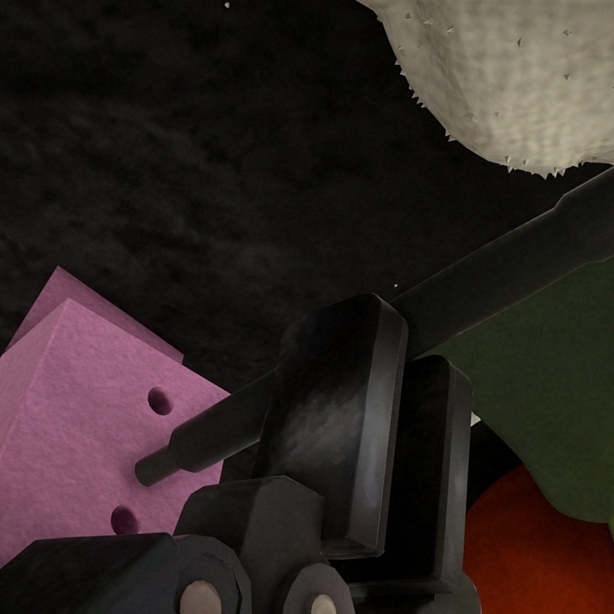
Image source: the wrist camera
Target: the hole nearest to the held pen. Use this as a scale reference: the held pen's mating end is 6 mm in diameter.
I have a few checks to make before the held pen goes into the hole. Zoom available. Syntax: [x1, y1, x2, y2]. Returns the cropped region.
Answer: [60, 370, 270, 580]
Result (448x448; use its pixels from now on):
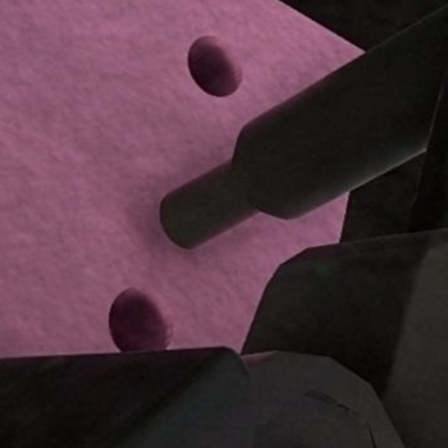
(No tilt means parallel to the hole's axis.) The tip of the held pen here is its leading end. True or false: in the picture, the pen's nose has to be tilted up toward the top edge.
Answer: True
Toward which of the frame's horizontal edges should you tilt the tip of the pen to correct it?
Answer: Toward the top edge
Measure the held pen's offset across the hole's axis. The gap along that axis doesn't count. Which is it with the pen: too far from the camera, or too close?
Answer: Too far from the camera, 5.0 mm.
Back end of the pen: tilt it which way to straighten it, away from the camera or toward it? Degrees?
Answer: Toward the camera, 8°
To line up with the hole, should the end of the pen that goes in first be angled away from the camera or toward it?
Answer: away
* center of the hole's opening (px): (141, 323)
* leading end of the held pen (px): (184, 219)
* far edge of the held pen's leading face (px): (205, 210)
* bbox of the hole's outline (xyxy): [108, 285, 173, 361]
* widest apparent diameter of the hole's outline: 76 px
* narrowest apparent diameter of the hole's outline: 65 px
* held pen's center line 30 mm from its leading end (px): (409, 93)
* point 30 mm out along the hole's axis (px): (336, 233)
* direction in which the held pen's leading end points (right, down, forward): [-0.75, 0.47, 0.46]
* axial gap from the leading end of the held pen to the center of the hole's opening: 5.6 mm
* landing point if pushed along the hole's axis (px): (152, 235)
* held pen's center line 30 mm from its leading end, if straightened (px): (383, 116)
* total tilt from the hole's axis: 8°
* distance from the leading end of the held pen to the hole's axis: 8.6 mm
